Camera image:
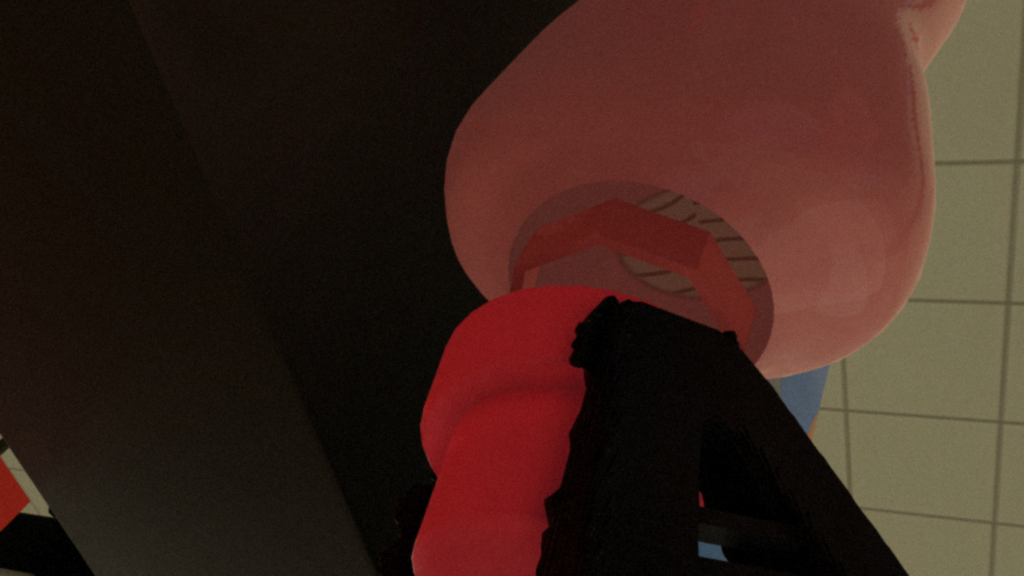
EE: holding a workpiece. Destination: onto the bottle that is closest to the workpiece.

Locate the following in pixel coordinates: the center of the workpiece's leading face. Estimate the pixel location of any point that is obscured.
[588, 399]
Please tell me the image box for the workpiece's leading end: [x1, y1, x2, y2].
[442, 285, 744, 493]
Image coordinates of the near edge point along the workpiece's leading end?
[635, 297]
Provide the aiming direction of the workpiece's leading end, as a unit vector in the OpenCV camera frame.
[0.23, -0.66, 0.71]
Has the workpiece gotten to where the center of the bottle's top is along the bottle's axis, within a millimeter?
No
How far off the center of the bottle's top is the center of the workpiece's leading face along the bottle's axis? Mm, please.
6 mm
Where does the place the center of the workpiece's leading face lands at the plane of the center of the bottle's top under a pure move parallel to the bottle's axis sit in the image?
[604, 365]
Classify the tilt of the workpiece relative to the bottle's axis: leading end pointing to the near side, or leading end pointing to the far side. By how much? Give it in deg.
Near side, 2.7°
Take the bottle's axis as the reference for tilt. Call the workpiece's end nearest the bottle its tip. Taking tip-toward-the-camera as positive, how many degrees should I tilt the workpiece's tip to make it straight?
-2.7 degrees
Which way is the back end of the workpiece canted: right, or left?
It's canted right.
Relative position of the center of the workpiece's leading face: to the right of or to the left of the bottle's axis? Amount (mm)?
0 mm
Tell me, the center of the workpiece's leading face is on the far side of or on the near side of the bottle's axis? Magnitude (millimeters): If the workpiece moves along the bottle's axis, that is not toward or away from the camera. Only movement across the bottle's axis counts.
Far side, 5 mm
